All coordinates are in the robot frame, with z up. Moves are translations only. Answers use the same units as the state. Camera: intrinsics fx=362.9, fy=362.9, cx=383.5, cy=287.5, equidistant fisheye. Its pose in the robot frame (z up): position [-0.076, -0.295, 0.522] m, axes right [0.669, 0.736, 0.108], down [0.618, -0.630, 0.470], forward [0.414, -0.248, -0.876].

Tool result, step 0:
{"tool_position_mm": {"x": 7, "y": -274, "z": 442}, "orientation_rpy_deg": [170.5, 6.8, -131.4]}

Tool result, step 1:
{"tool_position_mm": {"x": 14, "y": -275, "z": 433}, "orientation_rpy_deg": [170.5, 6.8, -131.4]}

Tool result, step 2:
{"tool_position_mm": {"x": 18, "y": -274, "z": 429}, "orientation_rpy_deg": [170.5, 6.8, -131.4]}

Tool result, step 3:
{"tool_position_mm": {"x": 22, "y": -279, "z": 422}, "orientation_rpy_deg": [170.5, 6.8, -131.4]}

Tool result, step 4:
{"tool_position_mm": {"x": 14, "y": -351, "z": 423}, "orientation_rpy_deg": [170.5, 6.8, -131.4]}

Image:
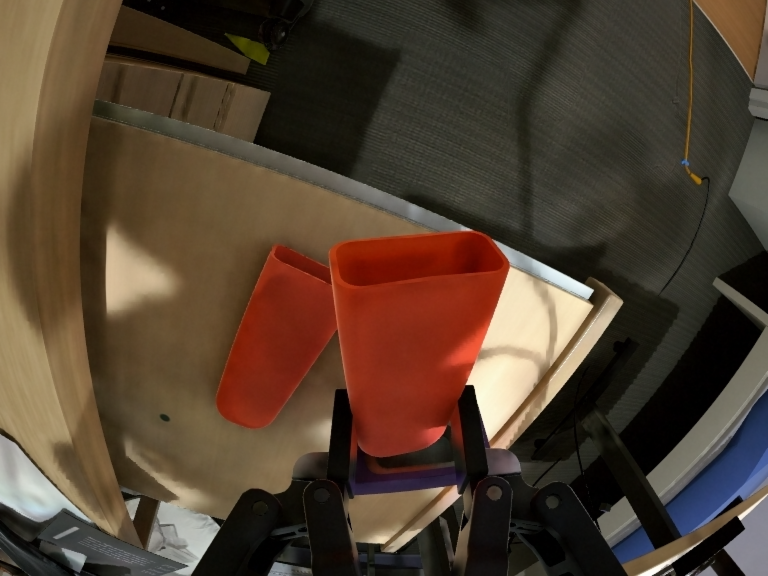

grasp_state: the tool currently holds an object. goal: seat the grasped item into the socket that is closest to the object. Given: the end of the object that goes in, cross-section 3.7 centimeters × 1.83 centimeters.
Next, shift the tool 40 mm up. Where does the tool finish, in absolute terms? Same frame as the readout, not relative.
{"x": 14, "y": -351, "z": 463}
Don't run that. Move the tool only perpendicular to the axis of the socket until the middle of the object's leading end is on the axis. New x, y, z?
{"x": 21, "y": -345, "z": 425}
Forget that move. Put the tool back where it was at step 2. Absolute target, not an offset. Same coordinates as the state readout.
{"x": 18, "y": -274, "z": 429}
